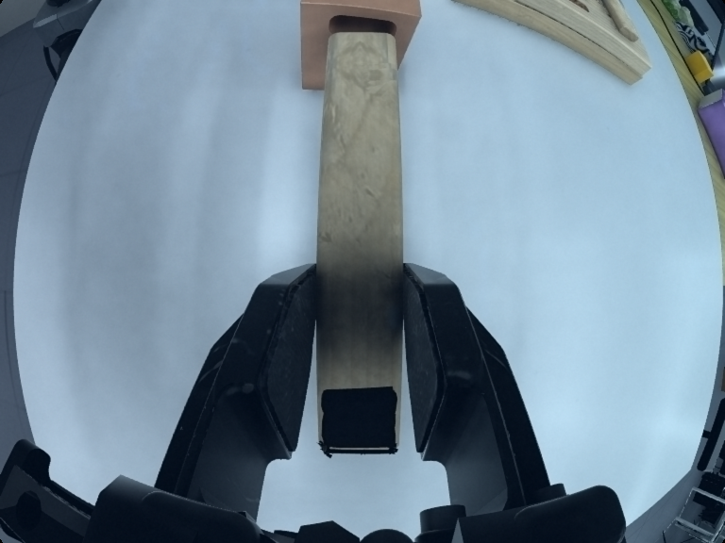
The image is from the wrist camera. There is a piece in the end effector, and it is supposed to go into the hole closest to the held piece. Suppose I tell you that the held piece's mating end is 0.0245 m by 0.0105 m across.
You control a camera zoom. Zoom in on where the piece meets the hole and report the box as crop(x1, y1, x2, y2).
crop(210, 0, 500, 290)
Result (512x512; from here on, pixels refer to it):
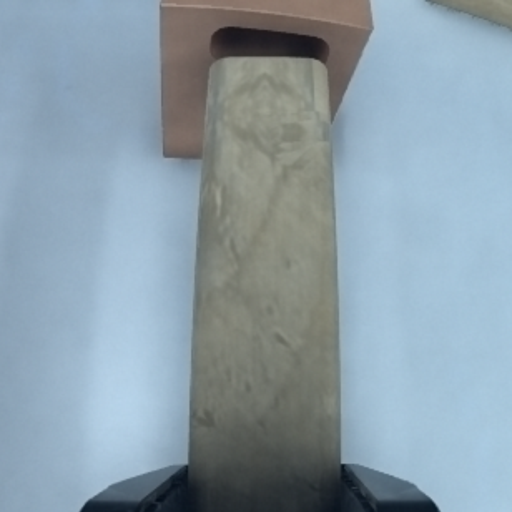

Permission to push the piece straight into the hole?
Not yet. Roll the piece 8.0° clockwise, as seen from its rear end. Then guide it straight in.

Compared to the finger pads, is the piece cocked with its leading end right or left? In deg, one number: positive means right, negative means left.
0.3

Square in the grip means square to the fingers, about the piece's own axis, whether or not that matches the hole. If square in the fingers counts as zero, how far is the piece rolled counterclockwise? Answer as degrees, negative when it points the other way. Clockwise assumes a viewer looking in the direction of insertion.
-1.6
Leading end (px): [268, 71]
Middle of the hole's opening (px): [269, 49]
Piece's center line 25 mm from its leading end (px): [267, 158]
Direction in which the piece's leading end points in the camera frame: [0.01, -1.00, 0.05]
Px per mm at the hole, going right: 4.6
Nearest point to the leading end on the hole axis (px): [268, 71]
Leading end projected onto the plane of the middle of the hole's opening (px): [269, 48]
